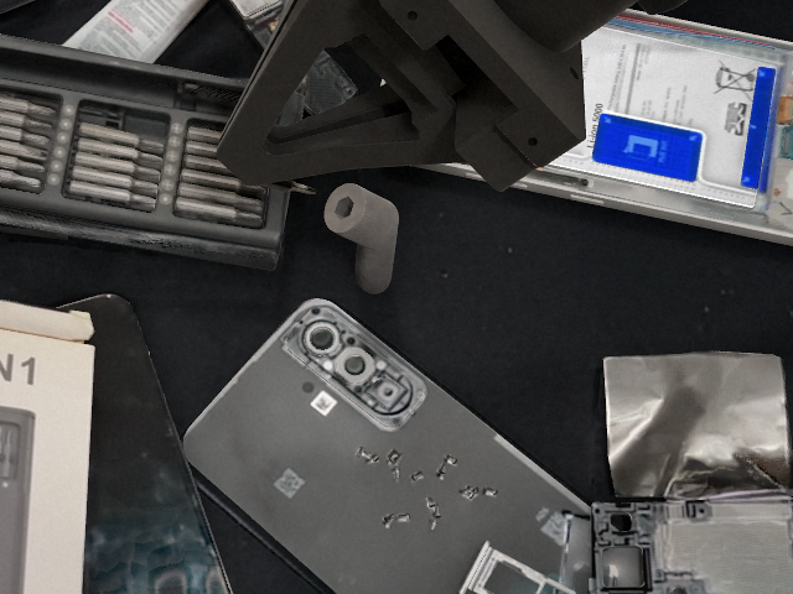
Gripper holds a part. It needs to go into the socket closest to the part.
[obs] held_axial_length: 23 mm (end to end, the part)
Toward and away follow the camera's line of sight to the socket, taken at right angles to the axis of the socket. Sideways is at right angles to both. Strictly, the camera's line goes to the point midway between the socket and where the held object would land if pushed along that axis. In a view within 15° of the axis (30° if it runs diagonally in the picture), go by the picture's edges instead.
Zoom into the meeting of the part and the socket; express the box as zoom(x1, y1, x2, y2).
zoom(220, 110, 390, 280)
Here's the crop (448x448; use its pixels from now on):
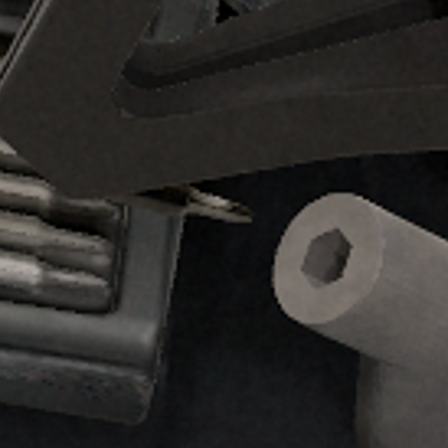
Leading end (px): [250, 217]
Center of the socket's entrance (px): [326, 258]
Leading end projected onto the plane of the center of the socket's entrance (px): [349, 266]
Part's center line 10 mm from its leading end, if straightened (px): [192, 188]
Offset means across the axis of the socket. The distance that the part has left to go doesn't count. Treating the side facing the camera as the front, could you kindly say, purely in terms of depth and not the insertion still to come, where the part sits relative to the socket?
In front of it
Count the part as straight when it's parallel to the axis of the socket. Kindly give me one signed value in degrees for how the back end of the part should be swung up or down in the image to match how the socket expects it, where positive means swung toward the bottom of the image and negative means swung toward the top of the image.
-10°
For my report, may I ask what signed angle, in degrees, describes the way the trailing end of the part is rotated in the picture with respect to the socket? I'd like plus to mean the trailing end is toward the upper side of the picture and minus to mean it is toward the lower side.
-10°
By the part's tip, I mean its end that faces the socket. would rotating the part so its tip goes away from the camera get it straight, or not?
yes
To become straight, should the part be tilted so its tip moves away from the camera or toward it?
It should be tilted so its tip moves away from the camera.
